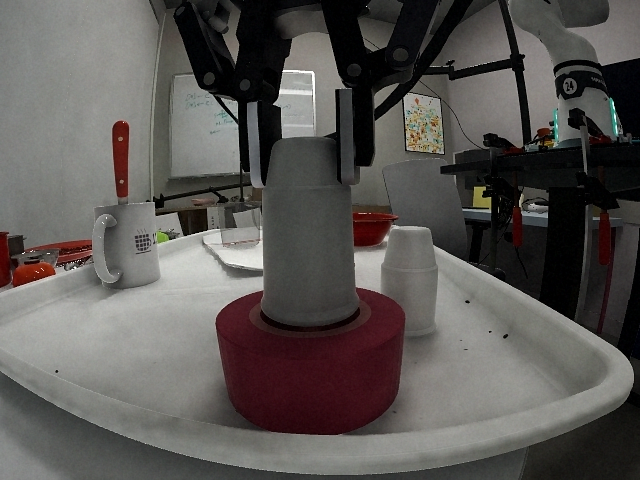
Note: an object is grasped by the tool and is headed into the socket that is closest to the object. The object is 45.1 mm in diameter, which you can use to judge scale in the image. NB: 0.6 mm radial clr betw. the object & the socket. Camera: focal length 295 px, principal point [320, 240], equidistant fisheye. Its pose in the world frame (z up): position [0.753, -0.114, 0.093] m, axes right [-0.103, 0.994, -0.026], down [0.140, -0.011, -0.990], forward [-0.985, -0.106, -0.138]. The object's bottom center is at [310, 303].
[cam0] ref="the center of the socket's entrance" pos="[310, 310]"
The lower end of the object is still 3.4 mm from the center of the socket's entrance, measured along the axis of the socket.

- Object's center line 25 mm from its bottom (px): [308, 251]
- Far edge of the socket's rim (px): [309, 294]
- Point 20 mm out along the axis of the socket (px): [308, 268]
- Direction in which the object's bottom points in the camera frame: [0.02, 0.98, 0.21]
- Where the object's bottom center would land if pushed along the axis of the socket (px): [310, 310]
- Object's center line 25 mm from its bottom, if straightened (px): [308, 250]

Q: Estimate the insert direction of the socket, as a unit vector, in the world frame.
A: [0.00, 0.00, -1.00]

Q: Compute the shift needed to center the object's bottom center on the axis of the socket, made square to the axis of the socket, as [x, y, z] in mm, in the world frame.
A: [0.1, -0.1, 0.0]

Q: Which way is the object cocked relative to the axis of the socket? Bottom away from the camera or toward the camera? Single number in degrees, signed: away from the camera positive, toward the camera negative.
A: 4
